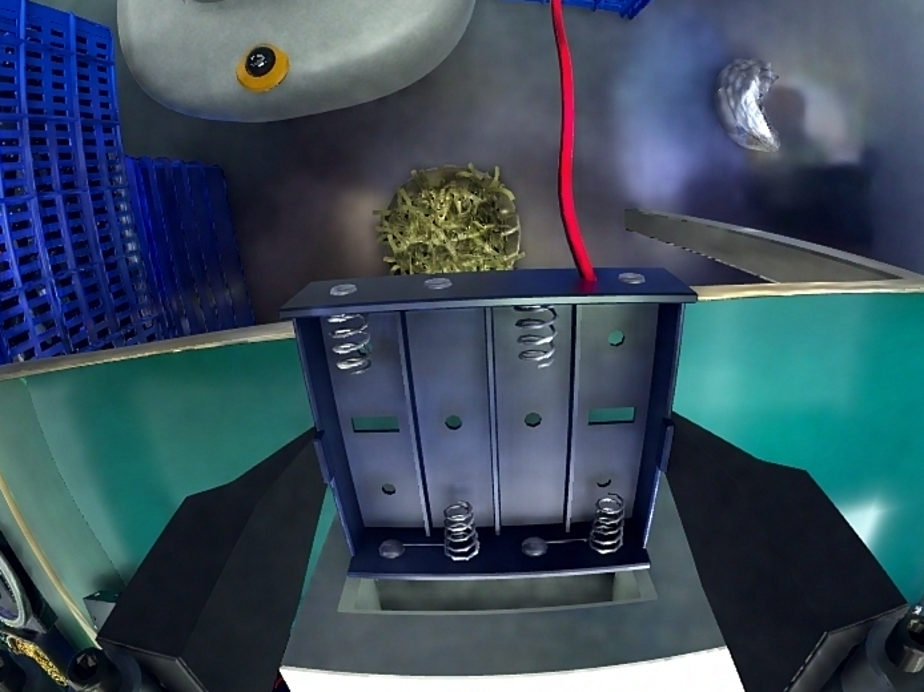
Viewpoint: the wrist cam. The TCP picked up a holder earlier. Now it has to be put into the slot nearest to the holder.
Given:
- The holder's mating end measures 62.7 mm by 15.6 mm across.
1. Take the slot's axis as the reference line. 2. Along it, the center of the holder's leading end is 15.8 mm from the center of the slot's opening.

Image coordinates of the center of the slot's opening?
(496, 578)
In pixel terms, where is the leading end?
(498, 554)
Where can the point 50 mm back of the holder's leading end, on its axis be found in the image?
(488, 333)
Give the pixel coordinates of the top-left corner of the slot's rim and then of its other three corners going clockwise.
(368, 552), (621, 542), (641, 597), (353, 609)
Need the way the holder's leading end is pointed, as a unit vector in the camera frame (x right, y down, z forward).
[0.04, 0.90, 0.43]
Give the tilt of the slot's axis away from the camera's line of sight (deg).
45°
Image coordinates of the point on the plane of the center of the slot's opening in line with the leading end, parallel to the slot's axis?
(499, 602)
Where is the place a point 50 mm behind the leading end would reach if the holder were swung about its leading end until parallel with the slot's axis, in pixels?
(492, 326)
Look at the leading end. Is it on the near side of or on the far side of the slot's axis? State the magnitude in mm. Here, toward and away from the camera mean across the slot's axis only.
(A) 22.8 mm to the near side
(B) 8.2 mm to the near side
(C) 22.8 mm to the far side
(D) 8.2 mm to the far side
B
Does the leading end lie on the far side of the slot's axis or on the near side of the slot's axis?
near side
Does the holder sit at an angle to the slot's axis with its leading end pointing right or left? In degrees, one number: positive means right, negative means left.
+1
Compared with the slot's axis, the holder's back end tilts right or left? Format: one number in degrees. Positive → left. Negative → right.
+1
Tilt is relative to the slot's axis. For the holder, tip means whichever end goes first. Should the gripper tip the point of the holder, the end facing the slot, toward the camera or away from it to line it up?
Toward the camera
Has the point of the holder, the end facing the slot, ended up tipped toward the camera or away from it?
Away from it
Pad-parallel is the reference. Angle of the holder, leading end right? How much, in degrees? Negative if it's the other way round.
0
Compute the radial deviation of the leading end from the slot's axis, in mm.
8.2 mm
